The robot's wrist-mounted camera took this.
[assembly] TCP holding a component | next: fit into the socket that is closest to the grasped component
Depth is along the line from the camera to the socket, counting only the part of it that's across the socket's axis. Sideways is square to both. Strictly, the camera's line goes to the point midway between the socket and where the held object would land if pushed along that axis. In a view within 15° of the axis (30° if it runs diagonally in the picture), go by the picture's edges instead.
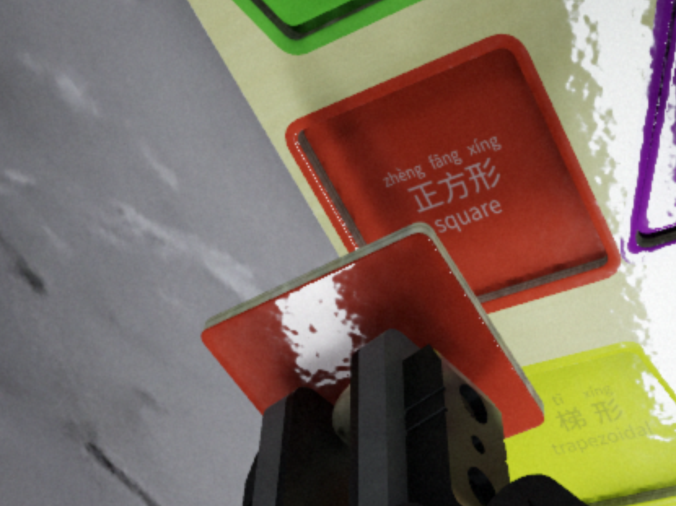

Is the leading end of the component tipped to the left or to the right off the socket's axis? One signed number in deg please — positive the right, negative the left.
-12
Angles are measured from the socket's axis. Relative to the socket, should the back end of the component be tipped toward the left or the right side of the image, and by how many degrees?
Toward the left side, 12 degrees
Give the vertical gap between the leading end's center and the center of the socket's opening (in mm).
36.6
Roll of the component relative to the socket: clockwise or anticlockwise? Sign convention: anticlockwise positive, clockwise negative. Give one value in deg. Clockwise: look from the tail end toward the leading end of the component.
+1
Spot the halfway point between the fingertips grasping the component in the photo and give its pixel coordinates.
(370, 430)
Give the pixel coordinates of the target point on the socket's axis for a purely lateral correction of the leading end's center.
(395, 308)
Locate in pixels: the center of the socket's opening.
(451, 199)
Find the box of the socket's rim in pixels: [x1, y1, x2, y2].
[291, 42, 613, 328]
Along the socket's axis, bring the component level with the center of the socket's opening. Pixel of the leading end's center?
(432, 253)
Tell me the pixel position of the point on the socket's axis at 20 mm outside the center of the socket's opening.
(422, 254)
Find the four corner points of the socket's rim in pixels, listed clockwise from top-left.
(291, 133), (509, 42), (613, 265), (403, 328)
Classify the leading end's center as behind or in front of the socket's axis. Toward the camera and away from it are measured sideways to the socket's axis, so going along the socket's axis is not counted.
Behind
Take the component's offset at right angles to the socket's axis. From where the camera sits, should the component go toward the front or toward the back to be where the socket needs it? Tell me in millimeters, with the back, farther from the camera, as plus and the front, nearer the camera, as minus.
-12.3 mm
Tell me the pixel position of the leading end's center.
(376, 366)
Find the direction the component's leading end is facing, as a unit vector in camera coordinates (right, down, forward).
[0.07, -0.61, 0.79]
